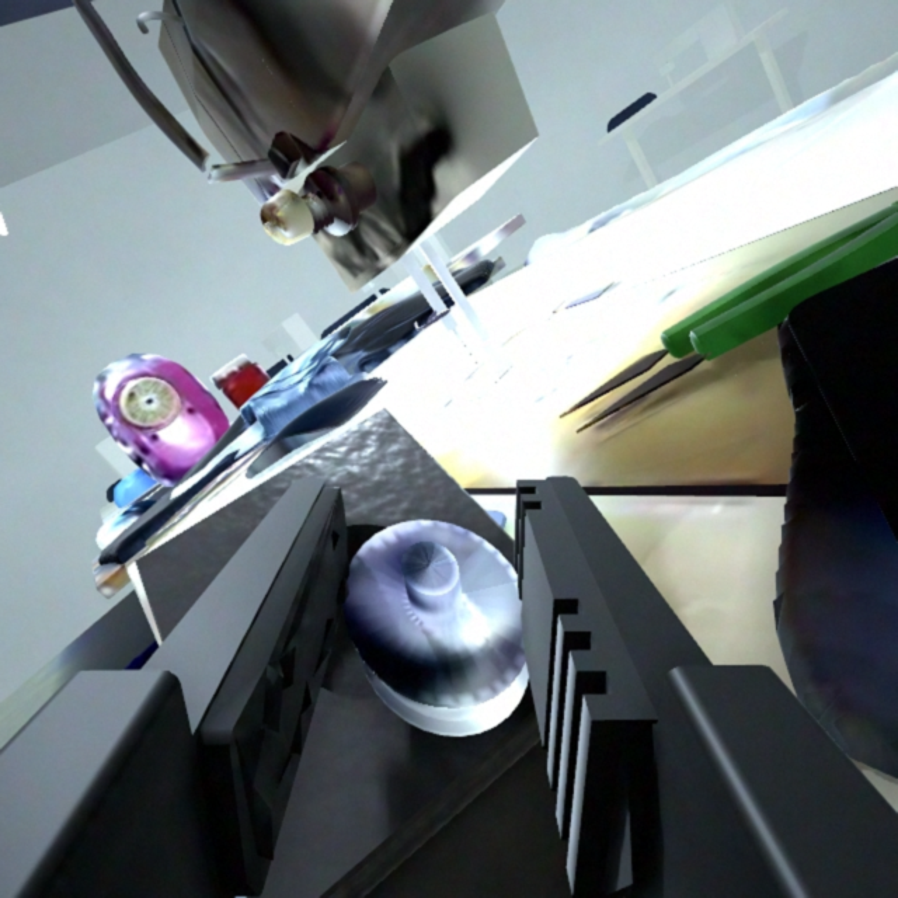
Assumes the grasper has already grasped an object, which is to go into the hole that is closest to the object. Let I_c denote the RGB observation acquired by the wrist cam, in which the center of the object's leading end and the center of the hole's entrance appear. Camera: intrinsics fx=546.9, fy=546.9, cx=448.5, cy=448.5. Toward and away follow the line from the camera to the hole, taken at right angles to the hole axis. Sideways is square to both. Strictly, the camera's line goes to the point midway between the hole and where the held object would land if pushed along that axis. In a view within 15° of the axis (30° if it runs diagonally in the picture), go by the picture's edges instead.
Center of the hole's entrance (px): [360, 601]
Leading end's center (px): [441, 637]
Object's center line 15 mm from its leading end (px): [437, 581]
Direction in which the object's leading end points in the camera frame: [0.02, 0.67, 0.74]
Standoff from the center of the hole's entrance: 6.3 mm
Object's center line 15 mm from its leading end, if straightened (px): [416, 586]
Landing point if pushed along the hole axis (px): [449, 655]

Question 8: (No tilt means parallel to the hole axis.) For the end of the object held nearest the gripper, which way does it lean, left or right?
right

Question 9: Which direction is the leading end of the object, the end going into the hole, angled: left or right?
left

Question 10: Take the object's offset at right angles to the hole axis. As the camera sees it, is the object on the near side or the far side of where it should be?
the near side

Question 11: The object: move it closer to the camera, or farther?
Farther
